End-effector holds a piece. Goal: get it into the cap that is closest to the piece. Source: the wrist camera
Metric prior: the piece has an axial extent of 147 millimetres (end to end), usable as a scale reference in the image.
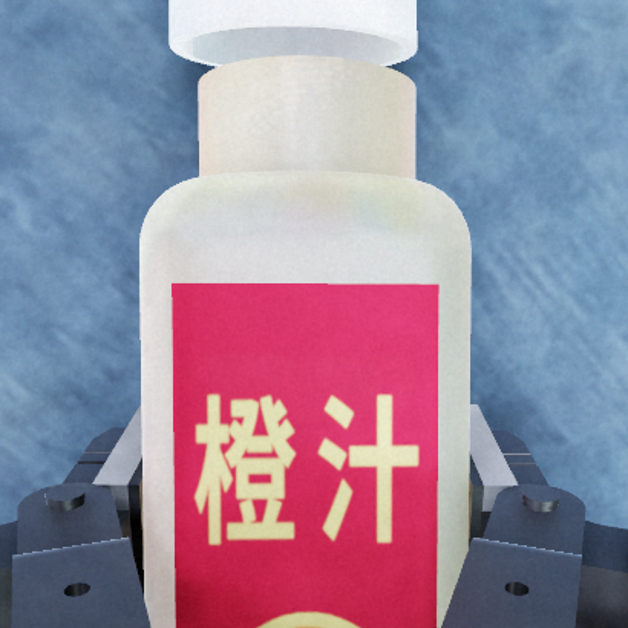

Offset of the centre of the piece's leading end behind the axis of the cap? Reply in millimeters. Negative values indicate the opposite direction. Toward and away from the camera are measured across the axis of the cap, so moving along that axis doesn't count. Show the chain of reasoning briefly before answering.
Leading end at (307, 90), cap at (294, 51)
Gap along the axis ≈ 6.0 mm
Pushed straight in, it lands at (307, 51)
Its miss has a component of 0.4 px toward the viewer
Scale that way ≈ 1.26 px/mm
Offset = 0.4 / 1.26 = 0.3 mm
Answer: -0.3
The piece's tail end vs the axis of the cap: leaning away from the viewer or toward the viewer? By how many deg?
toward, 7°
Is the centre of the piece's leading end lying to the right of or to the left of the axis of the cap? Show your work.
Leading end at (307, 90), cap at (294, 51)
Gap along the axis ≈ 6.0 mm
Pushed straight in, it lands at (307, 51)
Its miss has a component of 12.8 px to the right
Scale that way ≈ 6.21 px/mm
Offset = 12.8 / 6.21 = 2.1 mm
Answer: right
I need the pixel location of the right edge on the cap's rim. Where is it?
(404, 53)
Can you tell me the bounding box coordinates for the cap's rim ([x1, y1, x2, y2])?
[183, 26, 404, 71]
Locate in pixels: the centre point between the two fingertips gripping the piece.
(310, 461)
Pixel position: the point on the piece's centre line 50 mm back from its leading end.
(309, 397)
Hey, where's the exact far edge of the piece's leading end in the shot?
(307, 117)
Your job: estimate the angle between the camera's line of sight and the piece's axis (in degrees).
74°
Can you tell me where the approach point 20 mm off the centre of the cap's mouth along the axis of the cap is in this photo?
(296, 178)
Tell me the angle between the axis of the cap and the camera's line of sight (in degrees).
79°
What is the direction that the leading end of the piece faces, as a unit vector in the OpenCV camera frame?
[0.00, -1.00, -0.06]
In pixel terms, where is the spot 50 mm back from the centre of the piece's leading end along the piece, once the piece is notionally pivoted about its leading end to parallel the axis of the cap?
(311, 392)
